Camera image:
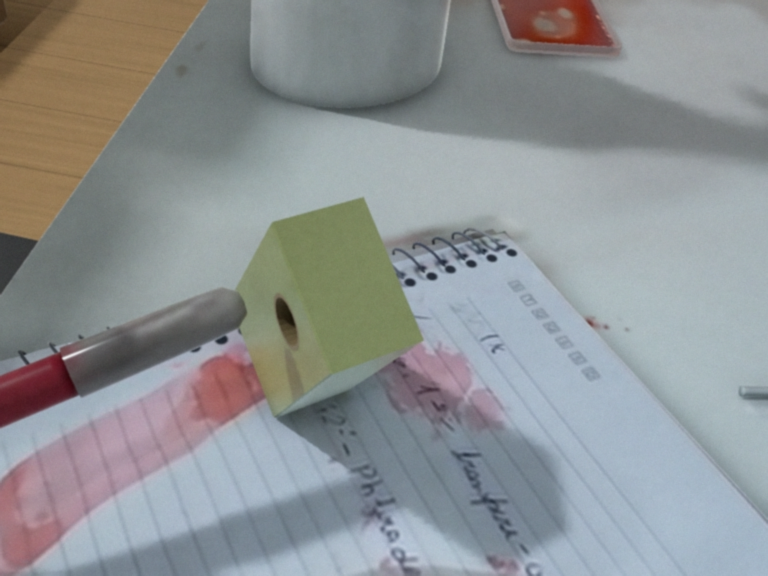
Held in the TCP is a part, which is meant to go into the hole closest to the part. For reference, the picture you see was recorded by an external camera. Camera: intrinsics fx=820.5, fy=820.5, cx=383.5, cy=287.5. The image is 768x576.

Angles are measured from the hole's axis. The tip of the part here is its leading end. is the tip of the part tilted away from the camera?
no
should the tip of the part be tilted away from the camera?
yes
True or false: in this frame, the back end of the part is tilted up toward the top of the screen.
False
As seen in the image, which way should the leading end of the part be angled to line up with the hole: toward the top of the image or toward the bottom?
bottom
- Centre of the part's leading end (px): (244, 301)
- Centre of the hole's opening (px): (286, 322)
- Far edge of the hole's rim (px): (279, 324)
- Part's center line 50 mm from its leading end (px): (27, 391)
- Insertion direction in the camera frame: [0.87, -0.29, 0.41]
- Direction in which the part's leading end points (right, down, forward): [0.88, -0.38, 0.30]
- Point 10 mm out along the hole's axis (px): (246, 335)
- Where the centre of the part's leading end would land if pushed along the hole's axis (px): (274, 292)
